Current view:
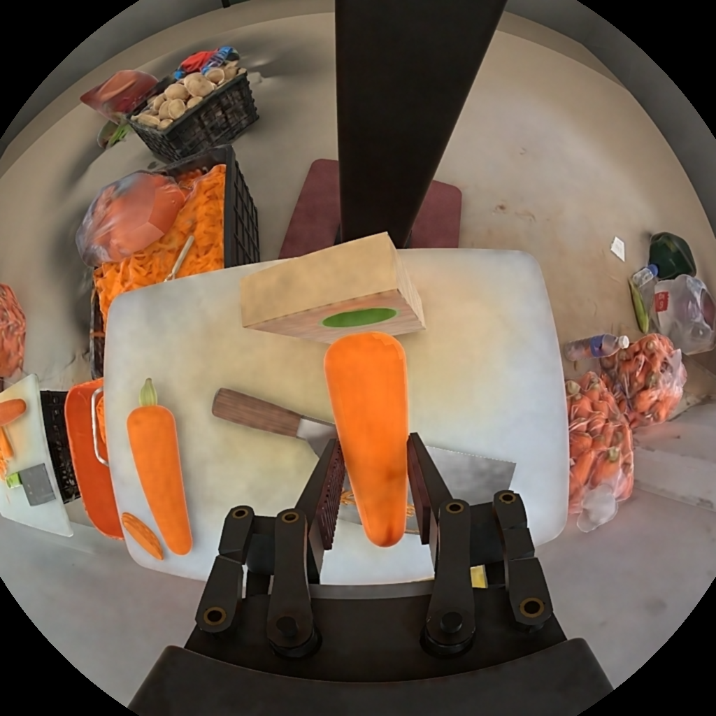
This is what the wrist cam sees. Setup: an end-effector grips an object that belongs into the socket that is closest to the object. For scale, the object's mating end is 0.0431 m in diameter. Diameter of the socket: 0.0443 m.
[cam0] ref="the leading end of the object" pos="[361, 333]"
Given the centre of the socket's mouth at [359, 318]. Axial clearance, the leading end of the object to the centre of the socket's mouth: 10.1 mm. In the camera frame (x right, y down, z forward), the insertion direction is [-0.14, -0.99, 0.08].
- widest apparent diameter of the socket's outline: 75 px
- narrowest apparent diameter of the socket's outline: 16 px
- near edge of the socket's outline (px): [358, 309]
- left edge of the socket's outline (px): [322, 324]
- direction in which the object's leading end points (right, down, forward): [-0.13, -0.99, -0.07]
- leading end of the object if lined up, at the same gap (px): [361, 335]
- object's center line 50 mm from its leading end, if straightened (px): [373, 422]
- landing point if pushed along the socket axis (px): [358, 315]
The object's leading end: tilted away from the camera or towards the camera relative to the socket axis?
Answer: towards
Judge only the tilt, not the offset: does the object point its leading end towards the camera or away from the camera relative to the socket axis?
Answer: towards
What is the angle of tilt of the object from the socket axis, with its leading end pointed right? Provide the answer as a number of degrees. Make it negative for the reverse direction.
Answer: +1.0
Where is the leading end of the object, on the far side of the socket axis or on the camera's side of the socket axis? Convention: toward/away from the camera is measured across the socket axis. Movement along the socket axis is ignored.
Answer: camera's side
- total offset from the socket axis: 9 mm
